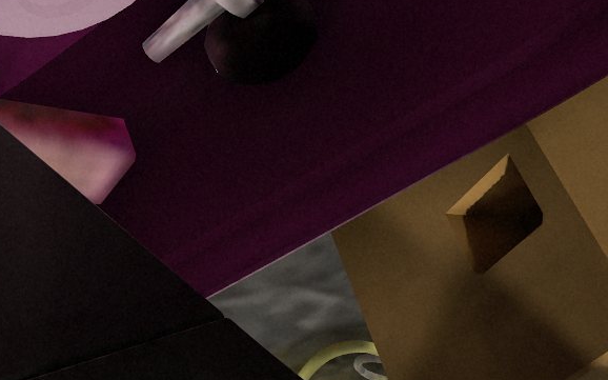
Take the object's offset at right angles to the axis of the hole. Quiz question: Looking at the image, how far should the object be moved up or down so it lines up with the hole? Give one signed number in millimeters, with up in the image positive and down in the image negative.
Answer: -2 mm
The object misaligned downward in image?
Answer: No
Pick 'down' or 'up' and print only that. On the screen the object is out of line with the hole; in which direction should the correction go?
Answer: down
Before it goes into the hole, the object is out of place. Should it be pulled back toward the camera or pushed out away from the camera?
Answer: Pushed out
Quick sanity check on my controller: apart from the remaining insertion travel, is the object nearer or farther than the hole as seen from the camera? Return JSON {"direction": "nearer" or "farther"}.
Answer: {"direction": "nearer"}
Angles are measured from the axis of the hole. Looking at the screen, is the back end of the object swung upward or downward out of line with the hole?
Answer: upward
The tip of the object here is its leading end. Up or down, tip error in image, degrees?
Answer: Down 2°
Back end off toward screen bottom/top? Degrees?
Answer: Toward screen top, 2°
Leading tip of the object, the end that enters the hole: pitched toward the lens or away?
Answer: Away
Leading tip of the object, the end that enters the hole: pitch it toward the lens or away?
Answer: Toward the lens
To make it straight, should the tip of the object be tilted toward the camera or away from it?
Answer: The tip should be tilted 10° toward the camera.
